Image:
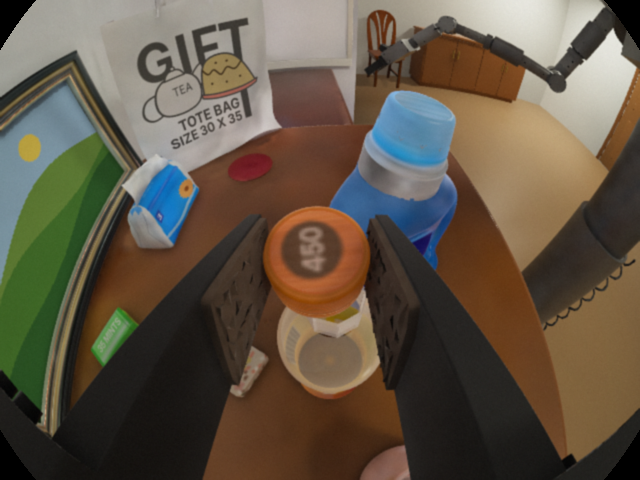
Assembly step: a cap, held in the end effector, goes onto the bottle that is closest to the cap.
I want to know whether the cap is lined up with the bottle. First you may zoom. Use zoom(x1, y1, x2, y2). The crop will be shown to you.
zoom(260, 190, 420, 350)
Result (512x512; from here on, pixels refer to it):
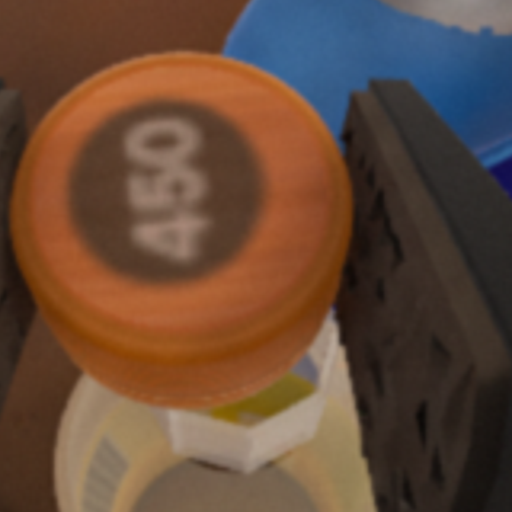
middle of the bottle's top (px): [238, 338]
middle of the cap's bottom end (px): [187, 265]
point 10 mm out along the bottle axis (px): [240, 301]
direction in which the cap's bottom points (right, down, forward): [0.03, 0.48, 0.88]
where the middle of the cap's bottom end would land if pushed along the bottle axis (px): [191, 329]
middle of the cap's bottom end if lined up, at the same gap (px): [242, 274]

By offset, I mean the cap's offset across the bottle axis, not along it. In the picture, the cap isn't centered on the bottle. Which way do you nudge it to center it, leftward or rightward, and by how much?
Rightward, 5.9 mm

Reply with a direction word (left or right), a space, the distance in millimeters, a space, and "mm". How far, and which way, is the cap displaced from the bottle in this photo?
left 5.9 mm

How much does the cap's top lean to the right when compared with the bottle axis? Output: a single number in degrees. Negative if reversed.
-0.4

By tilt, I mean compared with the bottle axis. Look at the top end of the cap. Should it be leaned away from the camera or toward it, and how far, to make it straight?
Away from the camera, 8.6 degrees
